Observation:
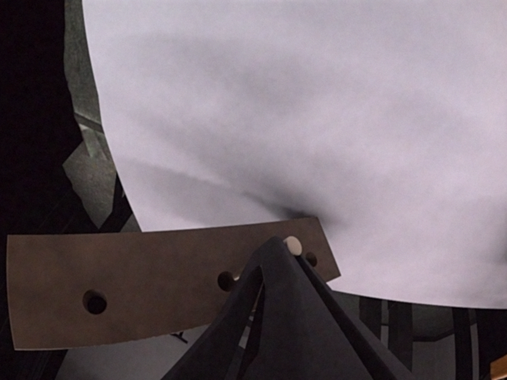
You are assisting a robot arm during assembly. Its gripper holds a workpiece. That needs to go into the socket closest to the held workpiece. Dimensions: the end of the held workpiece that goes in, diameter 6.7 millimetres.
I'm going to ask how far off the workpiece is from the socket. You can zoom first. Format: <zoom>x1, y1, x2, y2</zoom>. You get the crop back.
<zoom>180, 230, 280, 330</zoom>
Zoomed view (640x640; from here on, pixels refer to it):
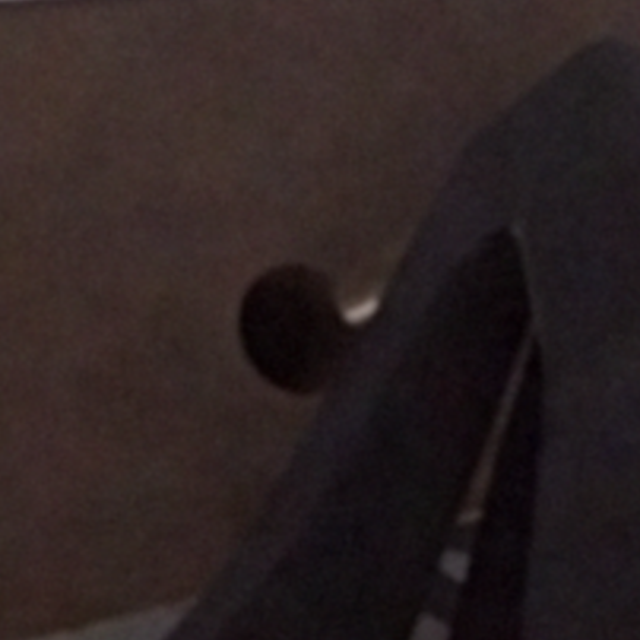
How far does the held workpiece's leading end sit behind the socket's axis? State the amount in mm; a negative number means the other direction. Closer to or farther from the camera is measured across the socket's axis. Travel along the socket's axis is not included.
0.4
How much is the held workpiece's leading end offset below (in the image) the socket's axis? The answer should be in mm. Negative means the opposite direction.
-0.2
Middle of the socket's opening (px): (300, 329)
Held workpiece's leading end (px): (360, 296)
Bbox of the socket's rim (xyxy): [237, 263, 361, 395]
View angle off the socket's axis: 28.8 degrees
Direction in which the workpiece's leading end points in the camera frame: [-0.59, 0.53, 0.61]
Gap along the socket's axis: 10.1 mm
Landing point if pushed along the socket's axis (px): (303, 324)
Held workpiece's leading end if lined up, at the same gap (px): (357, 301)
